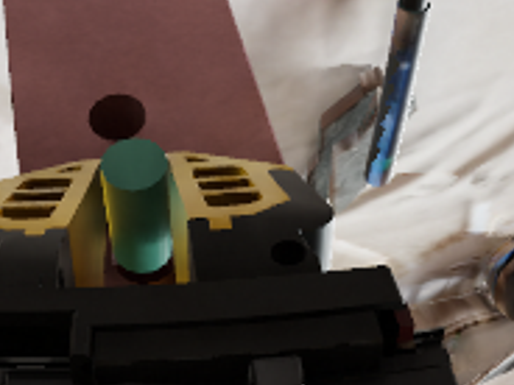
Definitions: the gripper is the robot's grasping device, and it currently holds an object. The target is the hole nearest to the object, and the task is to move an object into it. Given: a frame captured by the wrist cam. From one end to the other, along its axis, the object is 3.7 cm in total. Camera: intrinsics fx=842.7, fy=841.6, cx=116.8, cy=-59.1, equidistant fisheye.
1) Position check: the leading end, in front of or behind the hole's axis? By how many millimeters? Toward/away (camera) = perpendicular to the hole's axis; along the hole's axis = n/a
0.3 mm in front
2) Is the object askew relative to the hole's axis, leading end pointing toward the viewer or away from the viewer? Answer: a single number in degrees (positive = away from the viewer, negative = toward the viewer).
-4
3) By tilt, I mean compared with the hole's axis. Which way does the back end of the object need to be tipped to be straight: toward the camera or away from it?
The back end needs to be tipped toward the camera.
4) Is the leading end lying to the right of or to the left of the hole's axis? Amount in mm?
0.4 mm left
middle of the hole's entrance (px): [144, 254]
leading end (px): [142, 248]
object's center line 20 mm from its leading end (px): [138, 205]
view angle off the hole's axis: 27 degrees
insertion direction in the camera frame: [0.07, 0.74, 0.66]
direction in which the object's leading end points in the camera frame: [0.07, 0.79, 0.61]
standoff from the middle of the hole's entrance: 4.2 mm
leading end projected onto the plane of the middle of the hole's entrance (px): [143, 255]
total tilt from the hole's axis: 4 degrees
